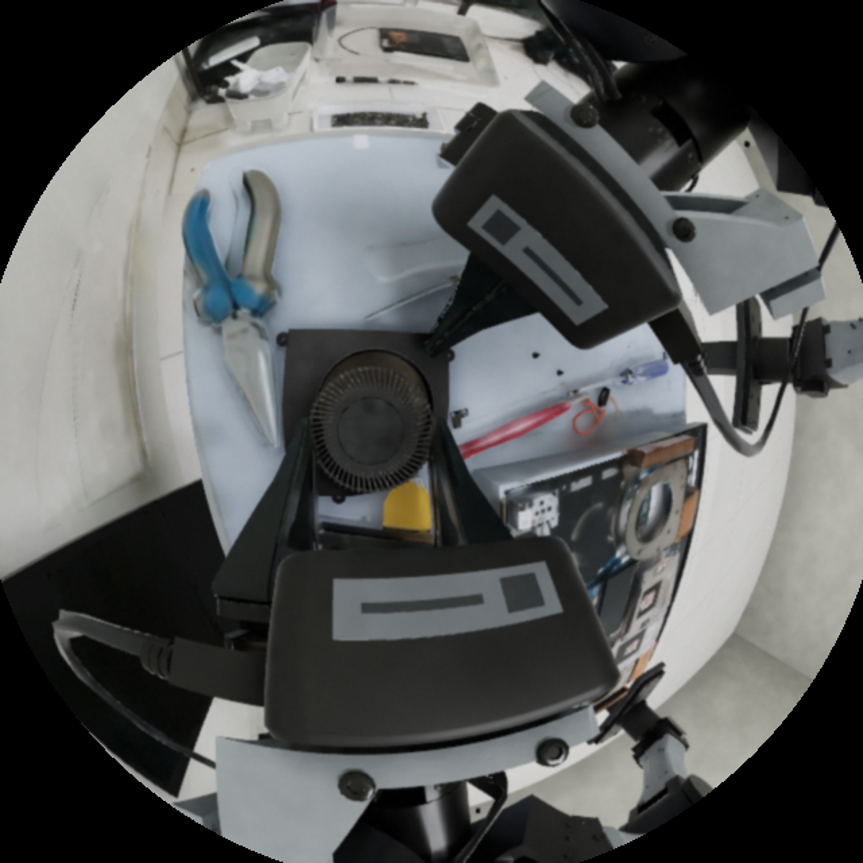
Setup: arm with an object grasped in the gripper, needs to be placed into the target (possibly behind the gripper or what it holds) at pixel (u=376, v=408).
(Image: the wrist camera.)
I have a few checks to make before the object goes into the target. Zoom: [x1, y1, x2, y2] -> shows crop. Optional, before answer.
[240, 320, 480, 560]
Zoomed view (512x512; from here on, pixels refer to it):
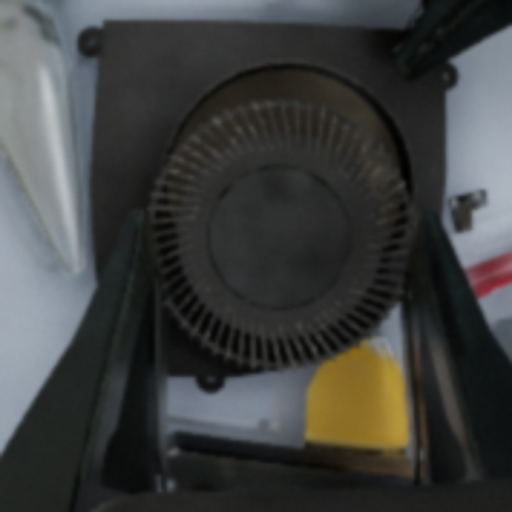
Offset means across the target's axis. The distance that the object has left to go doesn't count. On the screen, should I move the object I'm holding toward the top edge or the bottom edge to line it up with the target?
top
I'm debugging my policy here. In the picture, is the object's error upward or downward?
Downward
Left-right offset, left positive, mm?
3.6 mm
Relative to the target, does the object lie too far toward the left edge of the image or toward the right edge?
It lies too far toward the left edge.
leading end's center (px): (279, 236)
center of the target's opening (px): (290, 190)
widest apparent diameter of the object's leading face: 266 px
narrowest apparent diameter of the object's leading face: 264 px
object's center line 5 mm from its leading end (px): (279, 238)
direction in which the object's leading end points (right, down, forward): [-0.15, -0.09, 0.98]
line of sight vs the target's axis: 6°
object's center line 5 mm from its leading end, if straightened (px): (281, 239)
